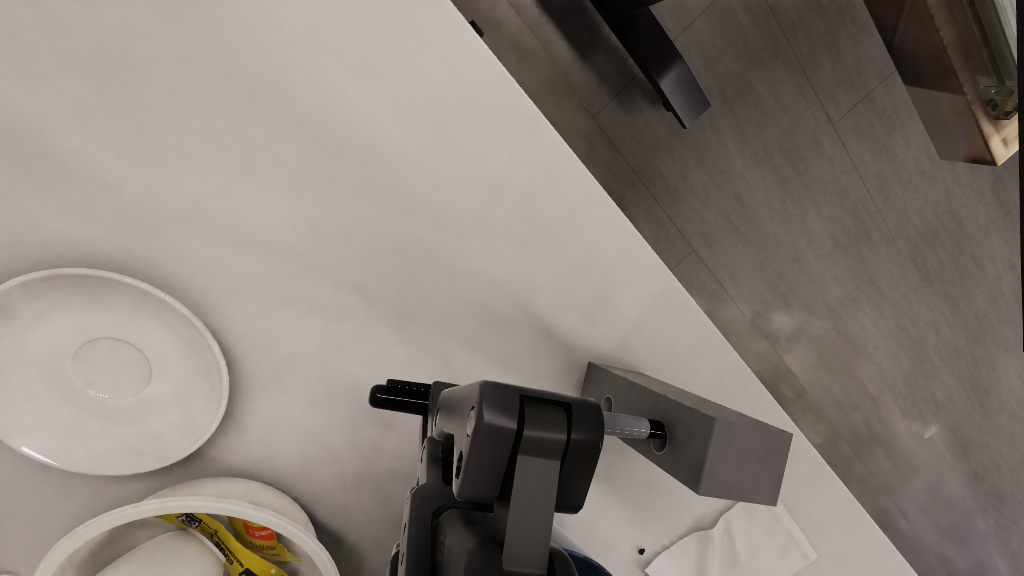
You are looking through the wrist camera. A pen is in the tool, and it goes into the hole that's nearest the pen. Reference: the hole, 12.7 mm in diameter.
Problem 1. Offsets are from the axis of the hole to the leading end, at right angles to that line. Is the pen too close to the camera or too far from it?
Too close
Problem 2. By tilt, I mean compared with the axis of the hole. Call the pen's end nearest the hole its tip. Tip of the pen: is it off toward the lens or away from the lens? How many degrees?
Away from the lens, 3°
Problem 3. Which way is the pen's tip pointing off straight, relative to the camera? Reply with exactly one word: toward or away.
away
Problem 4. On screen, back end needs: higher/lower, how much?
Higher, 3°
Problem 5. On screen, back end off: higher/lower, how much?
Lower, 3°
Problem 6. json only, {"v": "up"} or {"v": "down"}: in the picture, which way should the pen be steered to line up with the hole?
{"v": "down"}
